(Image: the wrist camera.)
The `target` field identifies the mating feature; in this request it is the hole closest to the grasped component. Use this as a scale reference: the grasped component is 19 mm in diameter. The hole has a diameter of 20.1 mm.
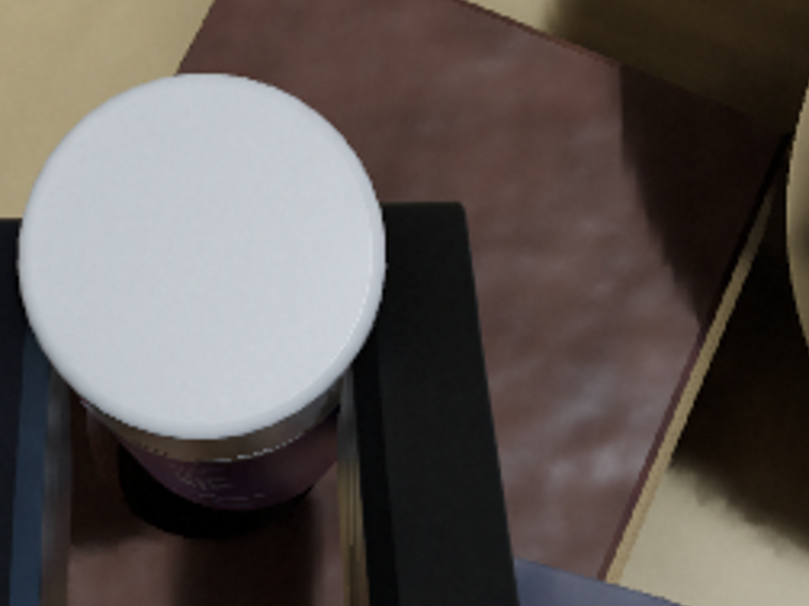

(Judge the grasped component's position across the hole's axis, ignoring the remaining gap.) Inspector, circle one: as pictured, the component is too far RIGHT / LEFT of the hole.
Right
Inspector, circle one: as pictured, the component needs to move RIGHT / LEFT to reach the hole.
Left
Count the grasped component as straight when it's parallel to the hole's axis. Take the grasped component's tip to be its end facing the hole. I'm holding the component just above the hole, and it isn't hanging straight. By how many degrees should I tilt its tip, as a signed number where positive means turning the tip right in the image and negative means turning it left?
5°
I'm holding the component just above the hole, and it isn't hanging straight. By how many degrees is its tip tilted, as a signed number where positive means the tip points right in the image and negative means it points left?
-5°
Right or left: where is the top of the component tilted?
right
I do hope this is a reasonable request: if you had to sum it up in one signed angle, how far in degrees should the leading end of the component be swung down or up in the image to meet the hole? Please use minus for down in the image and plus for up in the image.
-8°
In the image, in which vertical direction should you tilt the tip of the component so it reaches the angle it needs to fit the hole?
Down
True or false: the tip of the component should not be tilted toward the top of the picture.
True
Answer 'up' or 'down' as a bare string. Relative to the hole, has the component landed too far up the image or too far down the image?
up
